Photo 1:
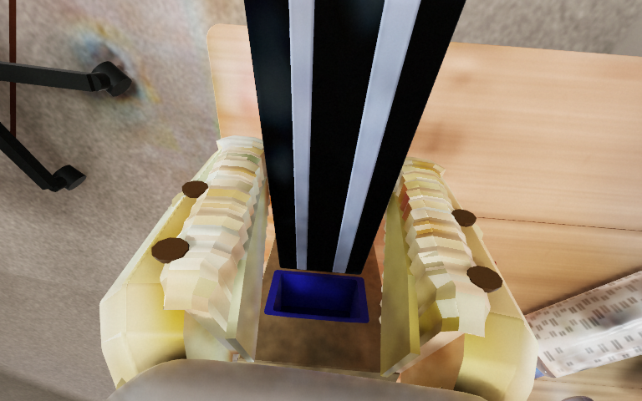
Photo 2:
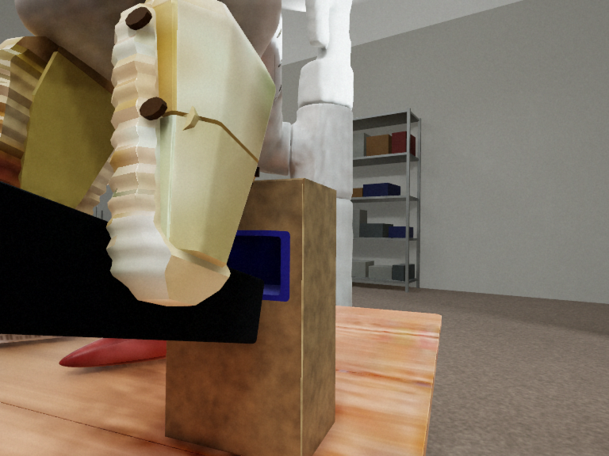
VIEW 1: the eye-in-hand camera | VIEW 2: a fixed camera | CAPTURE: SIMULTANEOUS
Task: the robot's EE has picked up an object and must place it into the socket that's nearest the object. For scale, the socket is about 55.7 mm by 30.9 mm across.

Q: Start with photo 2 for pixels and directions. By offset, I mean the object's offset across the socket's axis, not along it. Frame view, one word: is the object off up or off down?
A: down
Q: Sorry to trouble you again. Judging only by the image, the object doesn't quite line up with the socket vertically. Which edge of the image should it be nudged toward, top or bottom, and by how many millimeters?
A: Top, 19.7 mm
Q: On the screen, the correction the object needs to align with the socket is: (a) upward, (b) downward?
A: (a) upward
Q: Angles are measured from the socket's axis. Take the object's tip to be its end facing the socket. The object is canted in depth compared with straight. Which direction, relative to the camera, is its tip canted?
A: Away from the camera
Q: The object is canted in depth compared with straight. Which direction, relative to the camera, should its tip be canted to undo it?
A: Toward the camera
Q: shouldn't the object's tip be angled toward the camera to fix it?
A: yes
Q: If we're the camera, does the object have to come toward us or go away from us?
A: toward us
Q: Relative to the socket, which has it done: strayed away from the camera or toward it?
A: away
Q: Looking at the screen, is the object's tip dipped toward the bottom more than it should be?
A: Yes
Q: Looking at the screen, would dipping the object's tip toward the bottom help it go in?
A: No
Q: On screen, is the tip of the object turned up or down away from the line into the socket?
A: down
